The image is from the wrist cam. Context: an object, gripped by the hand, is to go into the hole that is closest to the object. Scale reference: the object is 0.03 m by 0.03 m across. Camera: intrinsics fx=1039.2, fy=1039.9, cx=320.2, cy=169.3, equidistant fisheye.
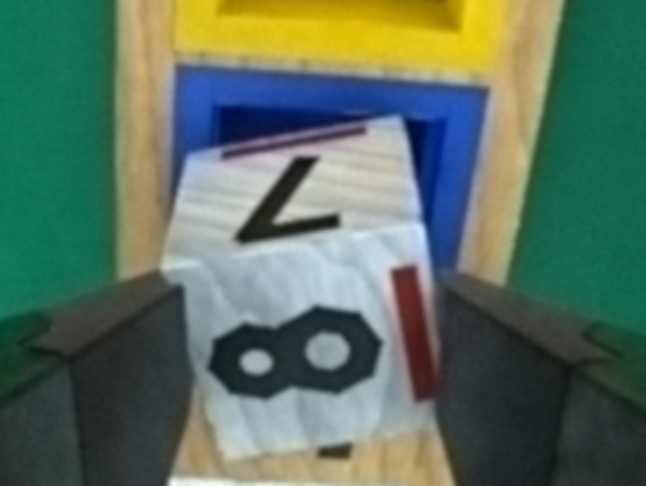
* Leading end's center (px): (314,227)
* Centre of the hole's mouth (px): (319,210)
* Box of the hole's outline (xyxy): [206, 104, 443, 304]
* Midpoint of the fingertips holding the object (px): (314,289)
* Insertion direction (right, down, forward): [-0.03, -0.49, 0.87]
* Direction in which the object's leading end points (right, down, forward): [-0.01, -0.45, 0.89]
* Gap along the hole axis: 4.8 mm
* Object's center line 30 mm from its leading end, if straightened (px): (320,362)
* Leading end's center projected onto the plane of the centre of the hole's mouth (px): (314,209)
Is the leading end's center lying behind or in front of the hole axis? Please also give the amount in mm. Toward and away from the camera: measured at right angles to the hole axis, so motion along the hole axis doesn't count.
In front, 0.2 mm
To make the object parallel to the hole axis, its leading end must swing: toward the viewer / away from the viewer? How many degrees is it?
Toward, 3 degrees
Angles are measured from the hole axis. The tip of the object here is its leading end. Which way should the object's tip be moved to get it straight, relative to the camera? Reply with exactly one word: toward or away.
toward
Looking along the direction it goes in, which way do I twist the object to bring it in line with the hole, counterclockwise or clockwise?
Twist it 16° clockwise.
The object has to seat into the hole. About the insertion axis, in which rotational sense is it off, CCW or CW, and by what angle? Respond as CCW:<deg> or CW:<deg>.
CCW:16
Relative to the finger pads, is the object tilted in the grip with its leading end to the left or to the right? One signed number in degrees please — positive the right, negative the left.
0
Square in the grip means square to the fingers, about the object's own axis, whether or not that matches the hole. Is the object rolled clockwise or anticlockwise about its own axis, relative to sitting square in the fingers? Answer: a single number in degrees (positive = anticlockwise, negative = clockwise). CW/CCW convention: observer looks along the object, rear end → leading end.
12
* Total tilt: 3 degrees
